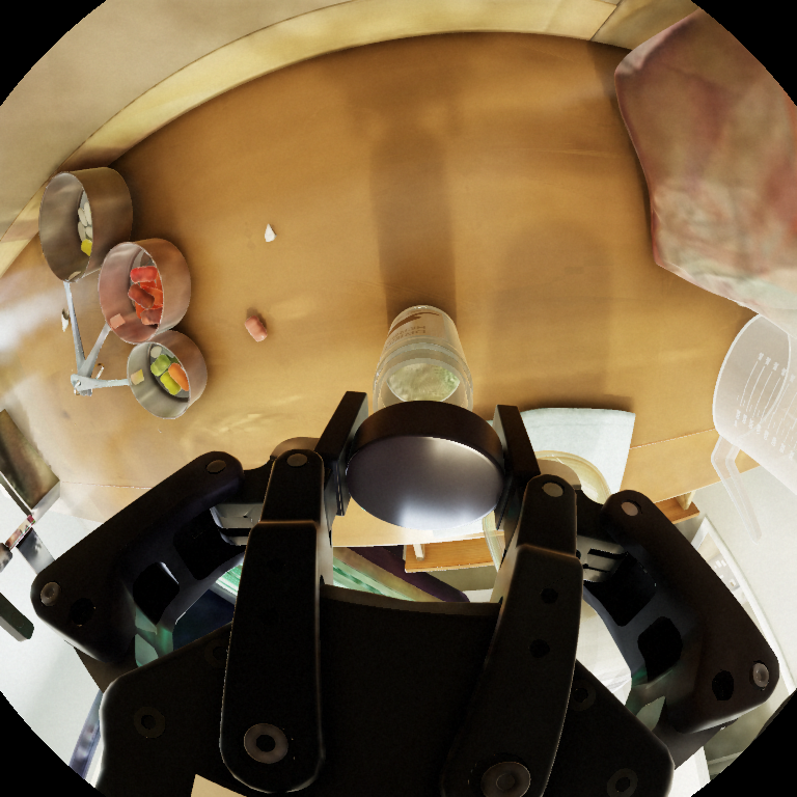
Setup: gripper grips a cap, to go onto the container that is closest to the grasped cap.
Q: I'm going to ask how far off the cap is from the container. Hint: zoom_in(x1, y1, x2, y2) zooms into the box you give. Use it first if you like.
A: zoom_in(300, 300, 570, 570)
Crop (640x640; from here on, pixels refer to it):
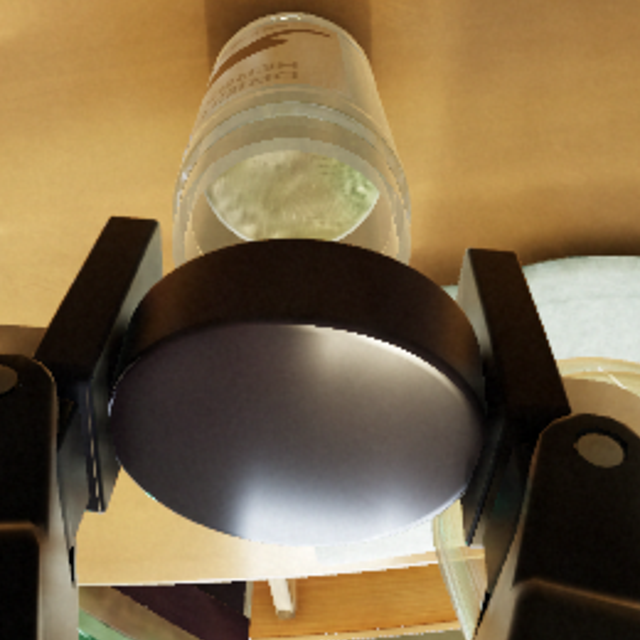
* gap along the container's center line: 34.2 mm
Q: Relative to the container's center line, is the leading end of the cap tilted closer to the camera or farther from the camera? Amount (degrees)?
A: closer, 11°
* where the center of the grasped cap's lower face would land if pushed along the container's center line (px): (300, 244)
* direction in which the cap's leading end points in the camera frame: [0.13, -0.62, 0.77]
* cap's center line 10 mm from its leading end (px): (295, 441)
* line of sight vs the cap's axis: 49°
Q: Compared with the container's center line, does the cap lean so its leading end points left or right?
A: right
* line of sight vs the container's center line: 29°
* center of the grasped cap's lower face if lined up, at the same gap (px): (289, 383)
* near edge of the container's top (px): (290, 136)
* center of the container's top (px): (291, 250)
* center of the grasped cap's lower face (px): (301, 376)
